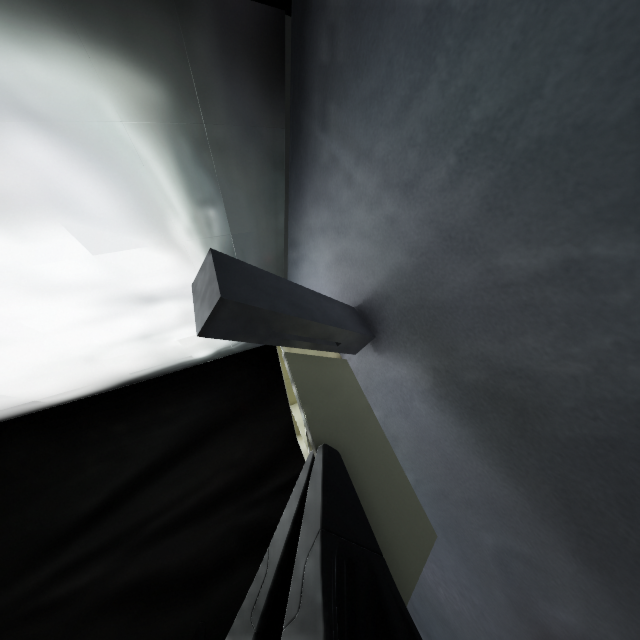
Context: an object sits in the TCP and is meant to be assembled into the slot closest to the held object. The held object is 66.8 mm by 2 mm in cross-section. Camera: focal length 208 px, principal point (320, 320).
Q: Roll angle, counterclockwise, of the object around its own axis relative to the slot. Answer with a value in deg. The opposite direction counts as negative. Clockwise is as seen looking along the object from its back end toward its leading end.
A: -1

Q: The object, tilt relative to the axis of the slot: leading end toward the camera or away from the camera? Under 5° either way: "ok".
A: ok

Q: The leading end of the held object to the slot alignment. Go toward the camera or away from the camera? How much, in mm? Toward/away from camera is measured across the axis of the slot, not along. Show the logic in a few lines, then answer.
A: Leading end at (318, 356), slot at (310, 340)
Gap along the axis ≈ 11.5 mm
Pushed straight in, it lands at (312, 344)
Its miss has a component of 4.3 px away from the camera
Scale that way ≈ 0.68 px/mm
Offset = 4.3 / 0.68 = 6.3 mm
=> Toward, 6.3 mm

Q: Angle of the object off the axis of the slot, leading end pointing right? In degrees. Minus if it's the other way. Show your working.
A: Leading end at (318, 356)
50 mm back along its center line: (350, 428)
If it were straight, that would be at (353, 426)
The difference has a component of 4.3 px left
At about 1.72 px/mm, that's 4.3 / 1.72 = 2.5 mm
Its back end leans asin(2.5 / 50) = 3° that way, so its leading end points right
=> 3
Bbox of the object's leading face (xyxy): [281, 351, 346, 360]
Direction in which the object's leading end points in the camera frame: [-0.37, -0.75, 0.55]
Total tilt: 3°
